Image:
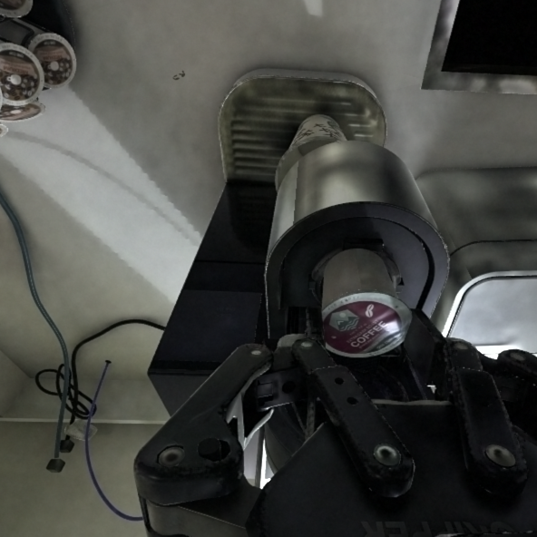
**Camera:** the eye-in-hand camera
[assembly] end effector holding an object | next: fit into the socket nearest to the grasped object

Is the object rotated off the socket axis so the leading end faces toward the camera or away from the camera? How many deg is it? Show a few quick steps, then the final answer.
If it were straight, the object would be seen about 41° from end-on
It's seen about 40° from end-on
Its tail end leans 41 - 40 = 1° toward the camera, so its leading end points away from the camera
Final answer: Away, 1°
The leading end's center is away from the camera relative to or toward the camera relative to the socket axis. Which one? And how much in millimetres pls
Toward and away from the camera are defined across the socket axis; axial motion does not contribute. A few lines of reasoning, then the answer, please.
Leading end at (354, 273), socket at (355, 287)
Gap along the axis ≈ 1.5 mm
Pushed straight in, it lands at (354, 271)
Its miss has a component of 16.6 px toward the camera
Scale that way ≈ 1.17 px/mm
Offset = 16.6 / 1.17 = 14.2 mm
Final answer: Toward, 14.2 mm
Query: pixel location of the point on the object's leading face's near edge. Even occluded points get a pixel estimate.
(351, 248)
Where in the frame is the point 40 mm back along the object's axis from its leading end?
(362, 321)
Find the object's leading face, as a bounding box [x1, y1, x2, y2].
[323, 247, 385, 295]
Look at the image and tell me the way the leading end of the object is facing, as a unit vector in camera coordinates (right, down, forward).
[-0.01, -0.68, 0.74]
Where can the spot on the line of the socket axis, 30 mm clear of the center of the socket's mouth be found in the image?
(360, 323)
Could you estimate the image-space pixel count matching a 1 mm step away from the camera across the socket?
1.1
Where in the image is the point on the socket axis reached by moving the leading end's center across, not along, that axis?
(356, 289)
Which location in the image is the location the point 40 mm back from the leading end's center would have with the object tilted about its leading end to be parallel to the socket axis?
(361, 323)
